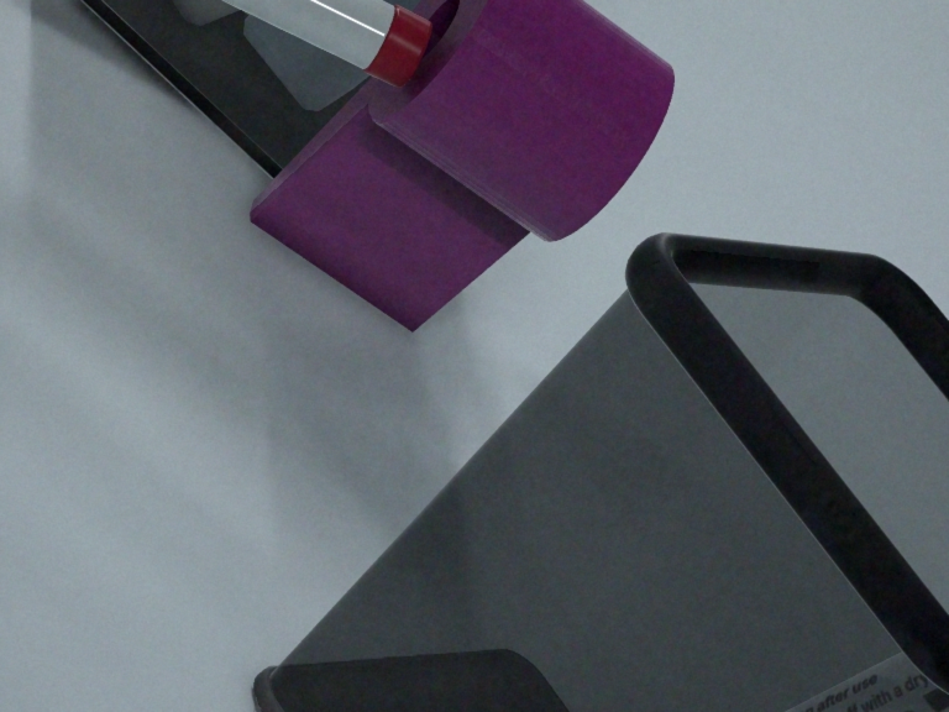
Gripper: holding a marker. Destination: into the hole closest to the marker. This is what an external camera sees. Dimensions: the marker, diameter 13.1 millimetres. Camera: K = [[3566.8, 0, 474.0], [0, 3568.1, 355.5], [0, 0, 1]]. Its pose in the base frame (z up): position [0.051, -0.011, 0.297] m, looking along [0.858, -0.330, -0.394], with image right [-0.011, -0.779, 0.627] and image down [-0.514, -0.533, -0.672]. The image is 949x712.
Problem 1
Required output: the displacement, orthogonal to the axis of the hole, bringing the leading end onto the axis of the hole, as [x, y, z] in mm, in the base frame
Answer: [8.5, 0.0, 2.9]
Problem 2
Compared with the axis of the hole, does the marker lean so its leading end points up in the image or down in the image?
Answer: Up
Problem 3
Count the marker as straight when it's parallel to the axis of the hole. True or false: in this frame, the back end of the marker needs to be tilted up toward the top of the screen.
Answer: True
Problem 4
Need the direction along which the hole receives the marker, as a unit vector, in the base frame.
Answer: [0.00, -1.00, 0.00]
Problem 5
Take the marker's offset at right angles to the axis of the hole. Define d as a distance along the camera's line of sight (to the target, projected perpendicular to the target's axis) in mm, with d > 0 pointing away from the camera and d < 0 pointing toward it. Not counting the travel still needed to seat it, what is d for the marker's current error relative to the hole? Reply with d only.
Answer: -6.9
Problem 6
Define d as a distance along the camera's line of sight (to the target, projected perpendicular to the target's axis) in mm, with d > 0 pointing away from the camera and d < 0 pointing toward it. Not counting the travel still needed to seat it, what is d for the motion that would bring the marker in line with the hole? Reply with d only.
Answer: 6.9
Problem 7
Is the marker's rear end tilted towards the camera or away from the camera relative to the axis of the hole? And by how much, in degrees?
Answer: Away, 5 degrees
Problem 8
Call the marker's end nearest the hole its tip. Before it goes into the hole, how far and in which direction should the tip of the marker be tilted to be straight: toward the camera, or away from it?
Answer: 5° away from the camera
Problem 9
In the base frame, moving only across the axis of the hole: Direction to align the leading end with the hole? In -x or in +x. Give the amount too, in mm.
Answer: +x, 8.5 mm
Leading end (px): (415, 55)
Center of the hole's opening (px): (434, 29)
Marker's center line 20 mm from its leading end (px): (314, 6)
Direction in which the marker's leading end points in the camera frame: [0.88, 0.41, 0.24]
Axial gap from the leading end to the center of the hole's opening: 1.9 mm
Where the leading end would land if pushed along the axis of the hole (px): (424, 61)
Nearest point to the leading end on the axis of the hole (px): (426, 22)
